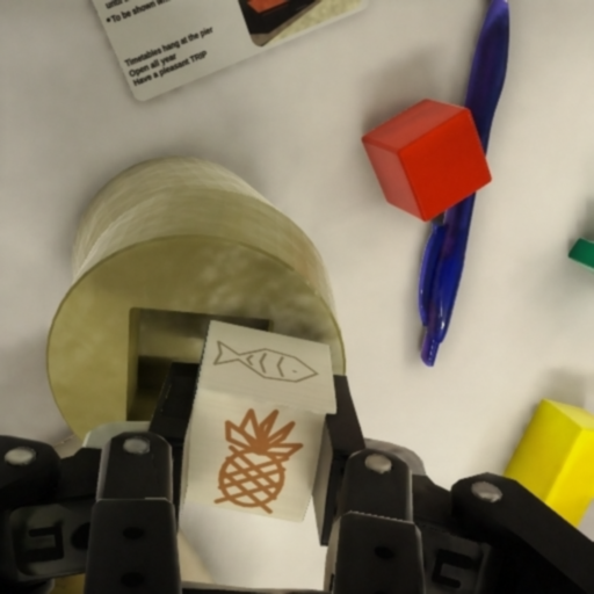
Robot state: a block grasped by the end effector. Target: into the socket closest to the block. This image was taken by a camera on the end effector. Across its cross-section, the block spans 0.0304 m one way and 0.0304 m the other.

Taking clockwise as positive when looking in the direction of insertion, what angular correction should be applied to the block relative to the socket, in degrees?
-7°
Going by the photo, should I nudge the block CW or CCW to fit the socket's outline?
Nudge it 7° CCW.
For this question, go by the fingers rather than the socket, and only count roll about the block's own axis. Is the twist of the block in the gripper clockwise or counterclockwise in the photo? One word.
clockwise
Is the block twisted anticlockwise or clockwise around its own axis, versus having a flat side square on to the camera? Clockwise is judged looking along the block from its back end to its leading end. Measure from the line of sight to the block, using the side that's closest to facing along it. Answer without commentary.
Clockwise
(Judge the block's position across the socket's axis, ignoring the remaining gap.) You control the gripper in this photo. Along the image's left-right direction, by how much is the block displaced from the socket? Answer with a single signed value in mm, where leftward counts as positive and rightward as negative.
-15 mm
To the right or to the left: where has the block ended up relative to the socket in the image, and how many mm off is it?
To the right, 15 mm
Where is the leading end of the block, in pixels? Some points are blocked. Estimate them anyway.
(256, 382)
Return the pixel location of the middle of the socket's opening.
(197, 374)
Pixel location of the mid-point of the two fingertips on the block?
(256, 403)
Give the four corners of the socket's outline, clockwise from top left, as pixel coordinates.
(129, 306), (274, 319), (259, 436), (125, 426)
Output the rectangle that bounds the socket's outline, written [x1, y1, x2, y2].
[125, 306, 274, 436]
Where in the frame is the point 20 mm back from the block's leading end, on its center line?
(254, 429)
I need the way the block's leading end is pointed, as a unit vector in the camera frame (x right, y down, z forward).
[-0.02, -0.43, 0.90]
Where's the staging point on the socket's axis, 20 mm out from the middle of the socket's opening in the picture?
(190, 421)
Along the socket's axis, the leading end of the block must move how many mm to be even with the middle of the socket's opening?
3 mm
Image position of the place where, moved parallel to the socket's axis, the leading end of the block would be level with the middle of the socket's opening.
(256, 376)
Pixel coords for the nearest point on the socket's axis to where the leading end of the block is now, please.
(196, 381)
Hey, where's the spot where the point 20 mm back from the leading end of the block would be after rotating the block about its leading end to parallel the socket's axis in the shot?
(255, 430)
